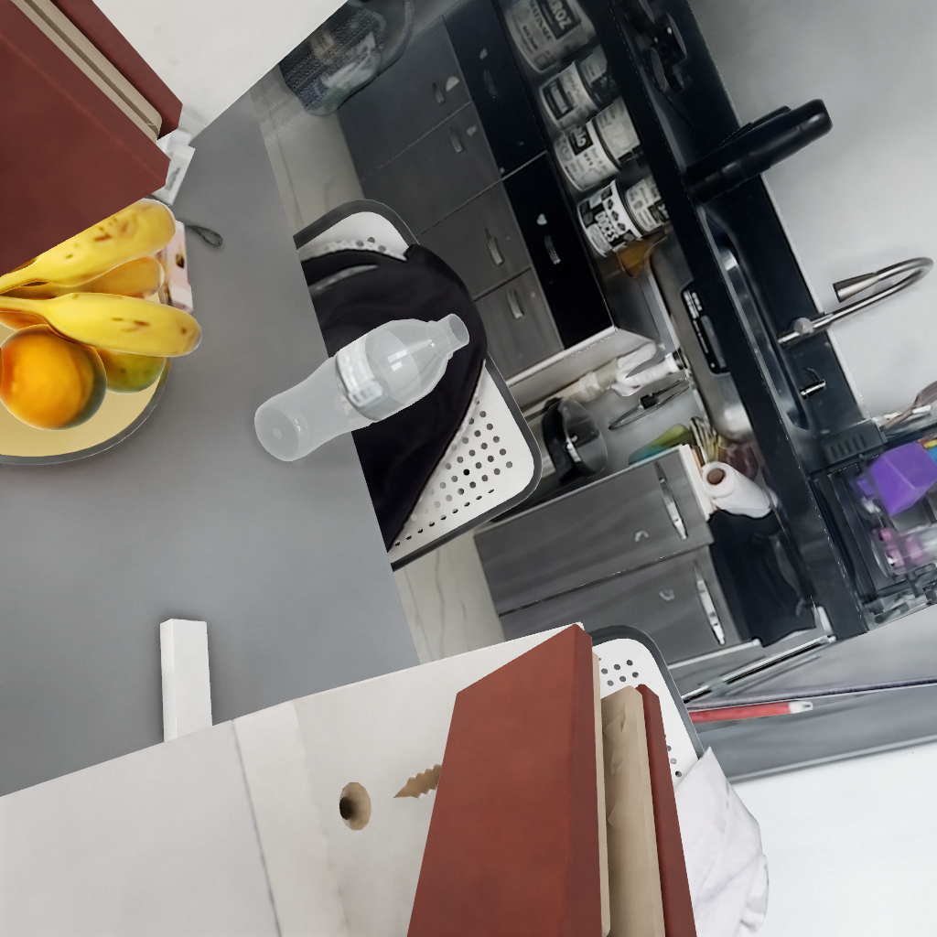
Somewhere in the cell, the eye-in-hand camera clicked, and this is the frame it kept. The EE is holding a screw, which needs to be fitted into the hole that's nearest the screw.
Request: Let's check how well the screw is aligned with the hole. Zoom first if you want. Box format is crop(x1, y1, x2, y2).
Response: crop(300, 690, 470, 860)
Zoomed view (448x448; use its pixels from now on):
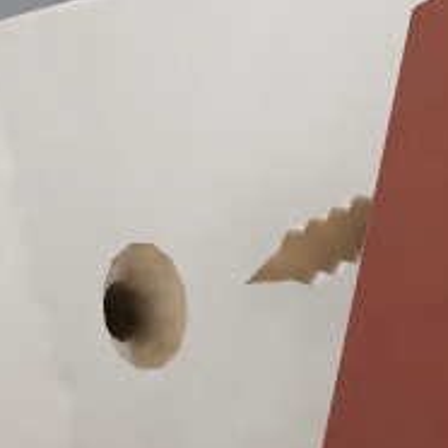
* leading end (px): (244, 283)
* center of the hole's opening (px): (145, 305)
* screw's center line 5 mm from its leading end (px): (305, 254)
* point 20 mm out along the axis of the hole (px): (390, 249)
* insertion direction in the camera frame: [-0.79, 0.37, 0.49]
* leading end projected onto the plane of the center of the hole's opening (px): (117, 313)
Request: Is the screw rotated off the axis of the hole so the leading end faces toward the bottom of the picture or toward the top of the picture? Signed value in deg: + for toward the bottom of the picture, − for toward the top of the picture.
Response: 10
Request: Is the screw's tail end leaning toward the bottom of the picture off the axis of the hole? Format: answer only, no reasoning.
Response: no
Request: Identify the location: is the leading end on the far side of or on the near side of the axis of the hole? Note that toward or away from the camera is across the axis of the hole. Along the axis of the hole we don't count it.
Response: near side
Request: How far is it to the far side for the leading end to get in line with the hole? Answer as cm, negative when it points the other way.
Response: 0.26
